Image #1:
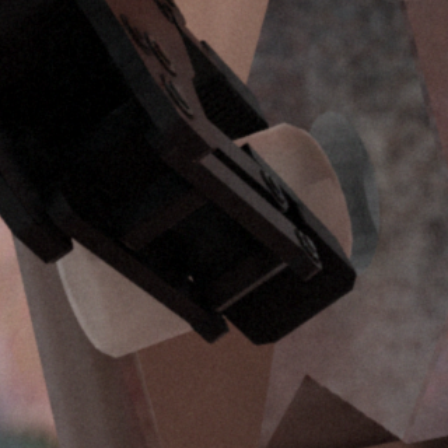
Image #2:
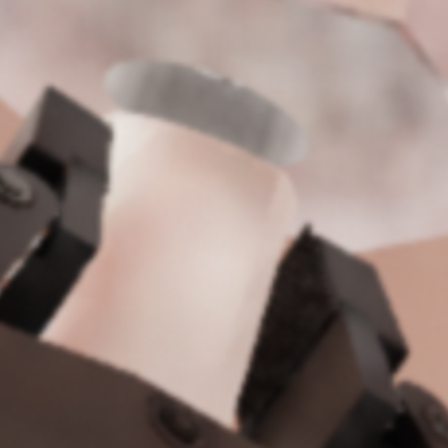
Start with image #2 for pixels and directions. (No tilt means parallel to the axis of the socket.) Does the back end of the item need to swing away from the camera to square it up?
No
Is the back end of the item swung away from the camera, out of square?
Yes
